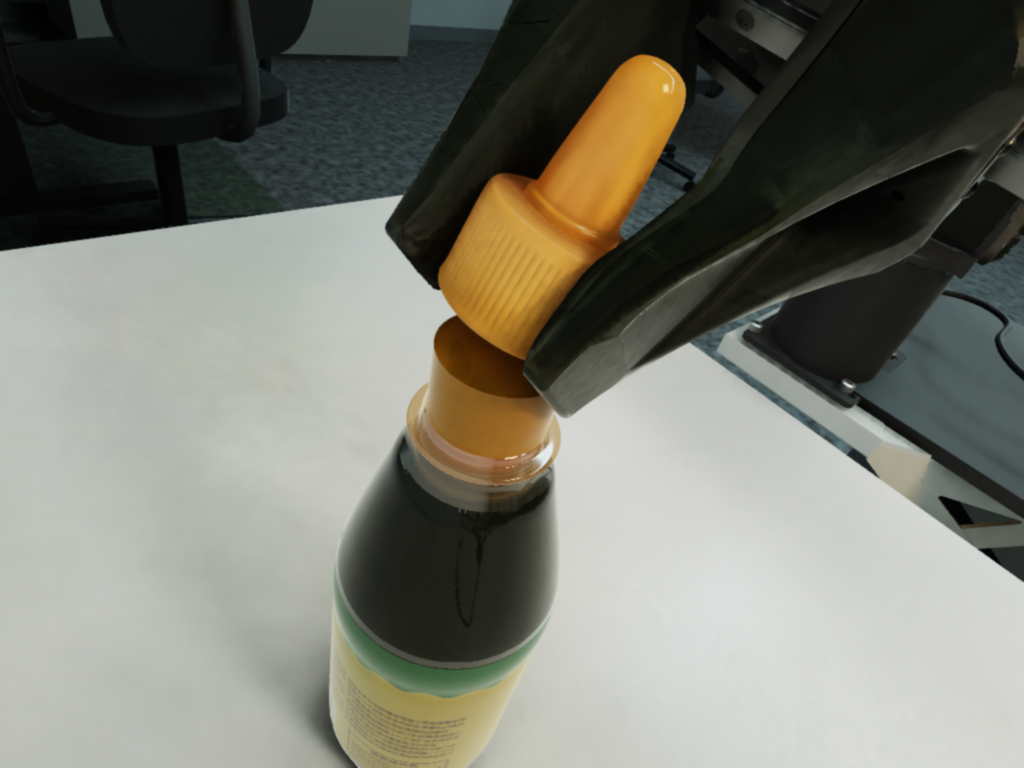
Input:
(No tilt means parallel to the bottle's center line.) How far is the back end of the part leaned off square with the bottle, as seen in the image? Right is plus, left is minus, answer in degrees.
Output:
15.7°
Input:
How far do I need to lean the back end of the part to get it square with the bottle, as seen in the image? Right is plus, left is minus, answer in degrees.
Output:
-15.7°
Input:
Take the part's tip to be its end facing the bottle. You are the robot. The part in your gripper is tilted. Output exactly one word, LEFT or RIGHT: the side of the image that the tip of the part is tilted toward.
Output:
LEFT
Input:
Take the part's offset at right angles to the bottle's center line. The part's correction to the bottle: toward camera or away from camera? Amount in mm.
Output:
Toward camera, 7 mm.
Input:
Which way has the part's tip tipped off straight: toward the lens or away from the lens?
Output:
Toward the lens, by 6.2°.
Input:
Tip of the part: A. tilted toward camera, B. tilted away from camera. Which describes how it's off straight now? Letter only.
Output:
A
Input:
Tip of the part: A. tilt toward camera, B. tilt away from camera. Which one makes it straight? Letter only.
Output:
B
